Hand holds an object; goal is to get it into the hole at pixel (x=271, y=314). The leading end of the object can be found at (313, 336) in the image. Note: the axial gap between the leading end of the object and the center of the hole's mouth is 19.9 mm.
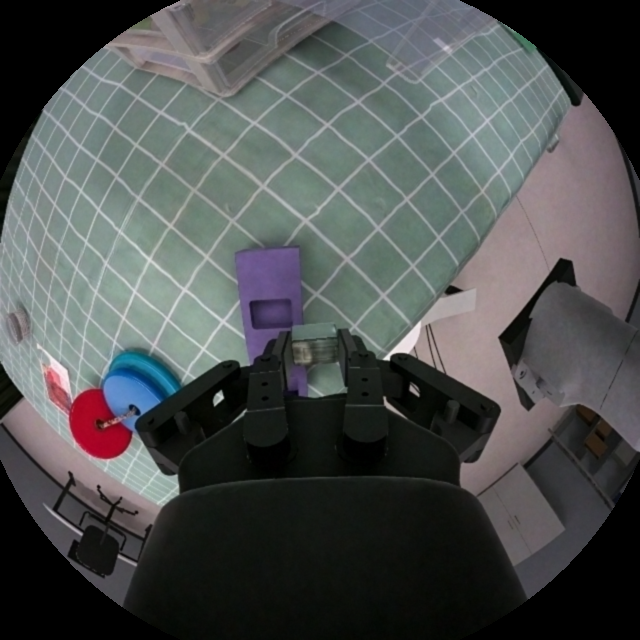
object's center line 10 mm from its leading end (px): (314, 344)
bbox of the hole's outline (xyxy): [248, 298, 293, 329]
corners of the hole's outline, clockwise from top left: (248, 300), (291, 298), (293, 327), (252, 329)
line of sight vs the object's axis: 36 degrees
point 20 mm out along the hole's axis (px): (267, 324)
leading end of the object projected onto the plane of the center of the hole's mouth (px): (312, 325)
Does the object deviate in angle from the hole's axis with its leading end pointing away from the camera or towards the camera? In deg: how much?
11 degrees towards
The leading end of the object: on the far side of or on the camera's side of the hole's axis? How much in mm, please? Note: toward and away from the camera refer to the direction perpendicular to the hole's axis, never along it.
6.6 mm to the far side
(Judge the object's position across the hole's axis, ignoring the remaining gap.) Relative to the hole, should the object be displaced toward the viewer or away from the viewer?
Toward the viewer
